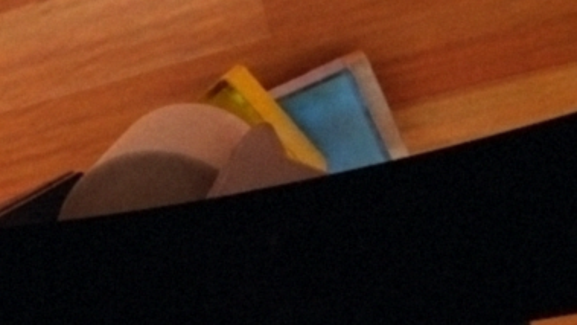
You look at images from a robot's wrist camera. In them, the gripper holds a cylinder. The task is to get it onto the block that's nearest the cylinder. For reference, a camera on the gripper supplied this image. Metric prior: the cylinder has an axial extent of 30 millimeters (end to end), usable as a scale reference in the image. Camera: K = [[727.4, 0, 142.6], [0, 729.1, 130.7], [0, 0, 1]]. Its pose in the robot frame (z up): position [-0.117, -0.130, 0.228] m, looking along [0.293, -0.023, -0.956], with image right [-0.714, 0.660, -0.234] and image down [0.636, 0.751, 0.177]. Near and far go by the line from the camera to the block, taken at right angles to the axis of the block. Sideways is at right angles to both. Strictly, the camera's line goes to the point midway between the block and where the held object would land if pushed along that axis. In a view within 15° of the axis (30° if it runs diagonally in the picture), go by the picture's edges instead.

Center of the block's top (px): (215, 186)
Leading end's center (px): (192, 186)
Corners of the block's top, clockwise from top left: (108, 177), (223, 75), (331, 197), (208, 292)
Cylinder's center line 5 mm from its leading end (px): (188, 195)
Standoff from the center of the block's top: 13.4 mm
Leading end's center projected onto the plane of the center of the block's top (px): (204, 168)
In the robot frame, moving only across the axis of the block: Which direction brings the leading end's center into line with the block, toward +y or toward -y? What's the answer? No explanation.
+y
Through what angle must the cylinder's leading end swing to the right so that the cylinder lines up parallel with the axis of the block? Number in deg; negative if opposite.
+3
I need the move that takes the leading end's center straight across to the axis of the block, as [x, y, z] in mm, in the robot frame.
[0.8, 4.0, 0.0]
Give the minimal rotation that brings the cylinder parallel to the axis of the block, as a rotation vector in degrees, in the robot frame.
[3, -2, 0]
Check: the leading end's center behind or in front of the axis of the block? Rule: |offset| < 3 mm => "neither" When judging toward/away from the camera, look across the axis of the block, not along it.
neither
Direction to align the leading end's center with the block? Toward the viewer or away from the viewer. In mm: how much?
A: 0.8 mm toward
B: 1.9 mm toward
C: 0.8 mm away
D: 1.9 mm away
D
